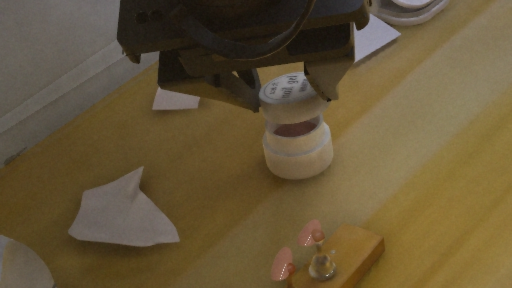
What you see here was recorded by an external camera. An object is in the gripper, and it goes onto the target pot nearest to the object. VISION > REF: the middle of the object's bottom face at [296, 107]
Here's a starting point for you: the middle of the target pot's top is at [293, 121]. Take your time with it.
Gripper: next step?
Tilt the object's top 3.1° right and 8.6° towards the camera, pivoting on its bottom. Move the object 2 mm left. Then slide it straight on.
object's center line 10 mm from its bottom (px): [292, 88]
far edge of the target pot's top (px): [291, 104]
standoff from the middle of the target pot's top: 8 mm
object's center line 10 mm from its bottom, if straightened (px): [293, 90]
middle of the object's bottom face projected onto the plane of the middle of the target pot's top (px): [298, 120]
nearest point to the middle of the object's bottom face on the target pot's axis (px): [291, 107]
